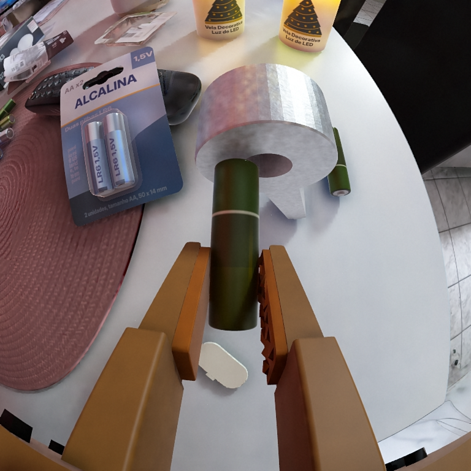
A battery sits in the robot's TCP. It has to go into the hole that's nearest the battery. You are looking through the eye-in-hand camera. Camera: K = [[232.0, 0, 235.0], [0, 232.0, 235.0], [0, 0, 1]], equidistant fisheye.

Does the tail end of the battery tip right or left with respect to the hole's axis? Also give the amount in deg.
1° left
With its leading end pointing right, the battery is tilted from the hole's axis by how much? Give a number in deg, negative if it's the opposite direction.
+1
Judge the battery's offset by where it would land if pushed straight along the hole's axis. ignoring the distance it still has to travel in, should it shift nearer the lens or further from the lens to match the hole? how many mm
further from the lens, 4 mm
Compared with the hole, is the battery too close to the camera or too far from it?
Too close
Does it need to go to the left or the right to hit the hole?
right
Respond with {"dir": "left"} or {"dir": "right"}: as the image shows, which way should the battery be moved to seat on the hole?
{"dir": "right"}
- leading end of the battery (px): (236, 164)
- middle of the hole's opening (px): (266, 166)
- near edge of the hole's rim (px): (268, 153)
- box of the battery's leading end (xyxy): [216, 153, 257, 172]
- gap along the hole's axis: 1 mm
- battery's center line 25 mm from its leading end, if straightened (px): (236, 240)
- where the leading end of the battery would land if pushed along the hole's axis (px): (236, 161)
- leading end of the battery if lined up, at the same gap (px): (266, 168)
